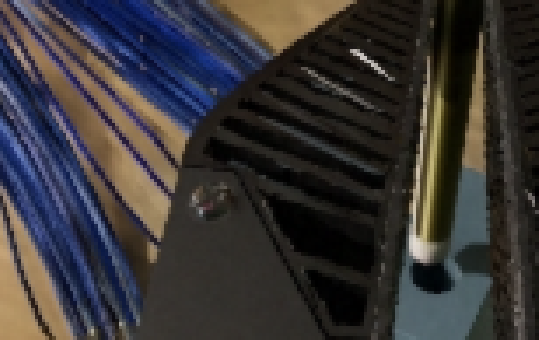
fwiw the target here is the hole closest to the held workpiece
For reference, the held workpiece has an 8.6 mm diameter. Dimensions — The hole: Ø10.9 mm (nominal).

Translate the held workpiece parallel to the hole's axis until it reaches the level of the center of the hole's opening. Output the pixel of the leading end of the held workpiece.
(428, 265)
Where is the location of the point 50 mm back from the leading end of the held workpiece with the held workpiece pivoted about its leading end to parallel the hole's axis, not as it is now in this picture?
(450, 68)
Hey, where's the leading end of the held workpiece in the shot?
(430, 251)
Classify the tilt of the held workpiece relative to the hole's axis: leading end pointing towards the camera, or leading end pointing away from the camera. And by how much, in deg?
towards, 4°
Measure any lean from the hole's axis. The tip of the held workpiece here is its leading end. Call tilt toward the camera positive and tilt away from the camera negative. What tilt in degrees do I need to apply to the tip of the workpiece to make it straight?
-4°
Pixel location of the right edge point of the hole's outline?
(460, 275)
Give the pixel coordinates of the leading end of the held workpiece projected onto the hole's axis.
(437, 258)
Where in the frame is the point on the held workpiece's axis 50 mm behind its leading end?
(453, 58)
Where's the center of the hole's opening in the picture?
(435, 272)
